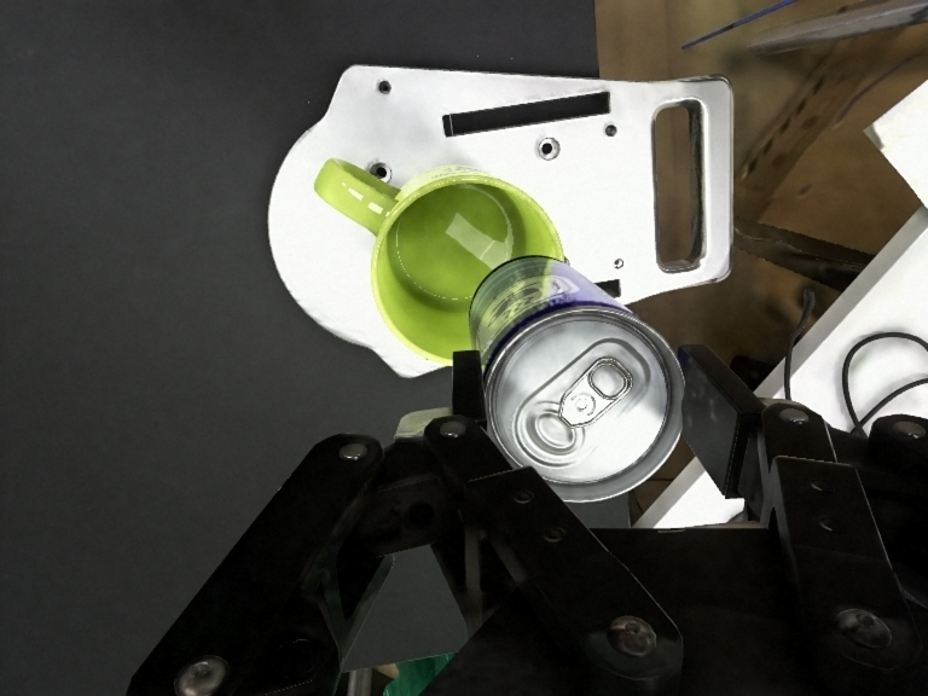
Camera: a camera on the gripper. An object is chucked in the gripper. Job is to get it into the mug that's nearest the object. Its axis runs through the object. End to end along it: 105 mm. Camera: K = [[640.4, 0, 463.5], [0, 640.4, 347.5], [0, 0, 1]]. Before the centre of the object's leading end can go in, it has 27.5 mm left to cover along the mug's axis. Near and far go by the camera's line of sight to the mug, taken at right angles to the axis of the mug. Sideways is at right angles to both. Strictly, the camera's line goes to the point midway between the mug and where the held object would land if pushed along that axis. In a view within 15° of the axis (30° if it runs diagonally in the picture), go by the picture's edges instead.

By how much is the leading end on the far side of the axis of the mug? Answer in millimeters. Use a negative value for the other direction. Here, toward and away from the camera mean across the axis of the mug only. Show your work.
Leading end at [532, 318], mug at [469, 276]
Gap along the axis ≈ 27.5 mm
Pushed straight in, it lands at [521, 301]
Its miss has a component of 46.6 px away from the camera
Scale that way ≈ 2.18 px/mm
Offset = 46.6 / 2.18 = 21.4 mm
So: 21.4
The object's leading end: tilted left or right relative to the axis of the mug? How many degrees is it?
Right, 1°
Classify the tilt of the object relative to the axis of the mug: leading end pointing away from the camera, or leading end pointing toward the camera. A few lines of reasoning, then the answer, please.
If it were straight, the object would be seen about 20° from end-on
It's seen about 14° from end-on
Its tail end leans 20 - 14 = 6° toward the camera, so its leading end points away from the camera
So: Away
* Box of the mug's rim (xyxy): [377, 183, 558, 361]
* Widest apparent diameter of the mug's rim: 183 px
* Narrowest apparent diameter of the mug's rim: 178 px
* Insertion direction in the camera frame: [-0.08, -0.33, 0.94]
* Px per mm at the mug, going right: 2.3
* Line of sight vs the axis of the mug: 14°
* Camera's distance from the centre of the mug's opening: 28.2 cm
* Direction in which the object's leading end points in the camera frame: [-0.02, -0.26, 0.97]
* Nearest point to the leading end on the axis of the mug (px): [475, 291]
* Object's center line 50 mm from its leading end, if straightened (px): [559, 361]
